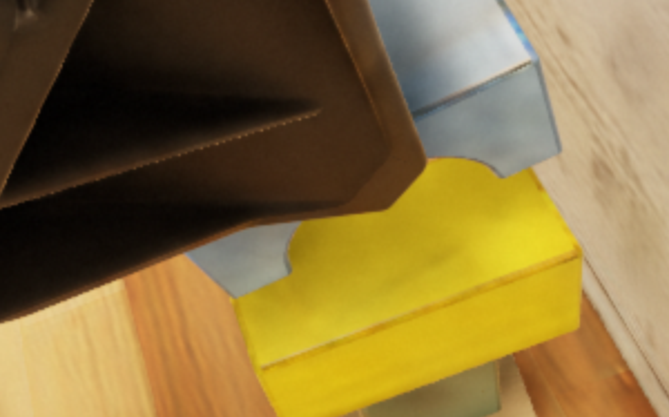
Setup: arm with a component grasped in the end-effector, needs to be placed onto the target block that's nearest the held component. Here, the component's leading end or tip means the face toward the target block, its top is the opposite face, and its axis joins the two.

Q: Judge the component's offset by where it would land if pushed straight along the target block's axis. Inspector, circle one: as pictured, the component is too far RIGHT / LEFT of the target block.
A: Left
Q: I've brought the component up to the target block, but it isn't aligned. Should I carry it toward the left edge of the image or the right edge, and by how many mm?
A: The right edge, 0.8 mm
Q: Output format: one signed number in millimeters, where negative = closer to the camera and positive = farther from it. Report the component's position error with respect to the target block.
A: 10.1
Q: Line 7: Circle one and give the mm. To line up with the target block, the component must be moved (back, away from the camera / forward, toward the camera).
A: Forward, toward the camera, 10.1 mm
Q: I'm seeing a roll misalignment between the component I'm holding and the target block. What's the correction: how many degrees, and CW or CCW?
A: 1.7° CCW
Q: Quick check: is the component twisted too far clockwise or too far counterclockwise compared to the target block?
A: clockwise
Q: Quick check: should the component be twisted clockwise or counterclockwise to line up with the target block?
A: counterclockwise
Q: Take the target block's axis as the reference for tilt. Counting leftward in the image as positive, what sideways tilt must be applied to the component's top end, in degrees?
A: -9.4°
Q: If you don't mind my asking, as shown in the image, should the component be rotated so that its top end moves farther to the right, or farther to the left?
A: Its top end should move 9.4° farther to the right.
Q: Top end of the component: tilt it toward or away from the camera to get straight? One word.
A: away
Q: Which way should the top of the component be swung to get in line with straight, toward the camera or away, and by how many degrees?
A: Away from the camera, 5.2°
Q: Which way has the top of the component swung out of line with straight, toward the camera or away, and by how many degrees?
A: Toward the camera, 5.2°
